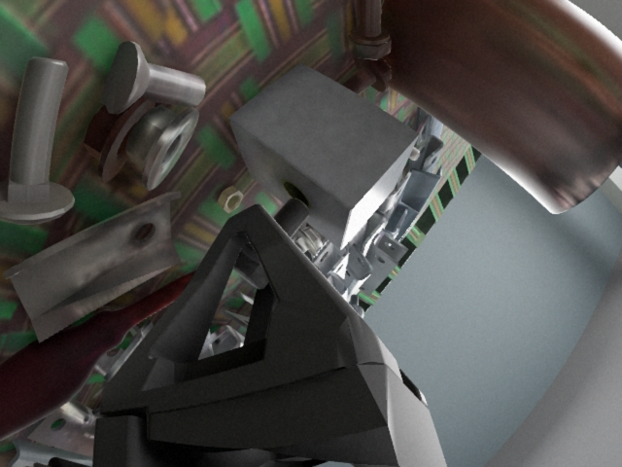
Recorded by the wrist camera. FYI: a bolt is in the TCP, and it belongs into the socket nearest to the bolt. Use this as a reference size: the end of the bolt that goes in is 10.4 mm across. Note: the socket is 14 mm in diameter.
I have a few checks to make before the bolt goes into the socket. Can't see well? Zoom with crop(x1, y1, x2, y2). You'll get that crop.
crop(190, 160, 340, 310)
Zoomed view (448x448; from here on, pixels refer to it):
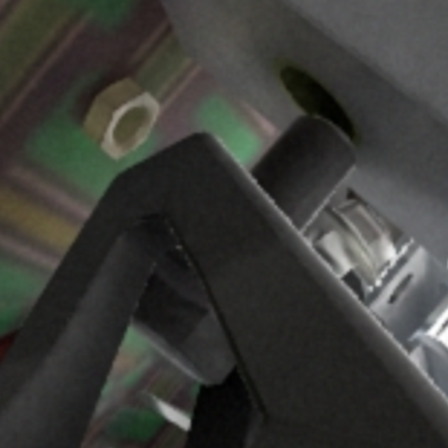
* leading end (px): (330, 135)
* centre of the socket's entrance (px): (316, 103)
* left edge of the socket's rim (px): (279, 66)
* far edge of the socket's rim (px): (306, 114)
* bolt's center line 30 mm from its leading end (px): (187, 309)
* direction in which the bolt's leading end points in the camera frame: [0.59, -0.75, 0.30]
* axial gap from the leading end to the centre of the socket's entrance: 2 mm
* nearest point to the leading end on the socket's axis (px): (306, 113)
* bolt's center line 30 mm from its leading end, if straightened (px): (173, 298)
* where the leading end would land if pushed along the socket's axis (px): (340, 125)

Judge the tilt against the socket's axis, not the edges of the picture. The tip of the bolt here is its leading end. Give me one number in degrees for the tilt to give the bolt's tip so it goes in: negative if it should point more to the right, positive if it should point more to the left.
-4°

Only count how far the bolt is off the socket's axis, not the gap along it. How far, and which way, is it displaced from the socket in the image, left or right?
4 mm right

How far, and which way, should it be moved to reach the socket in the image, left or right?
4 mm left
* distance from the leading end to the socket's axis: 4 mm
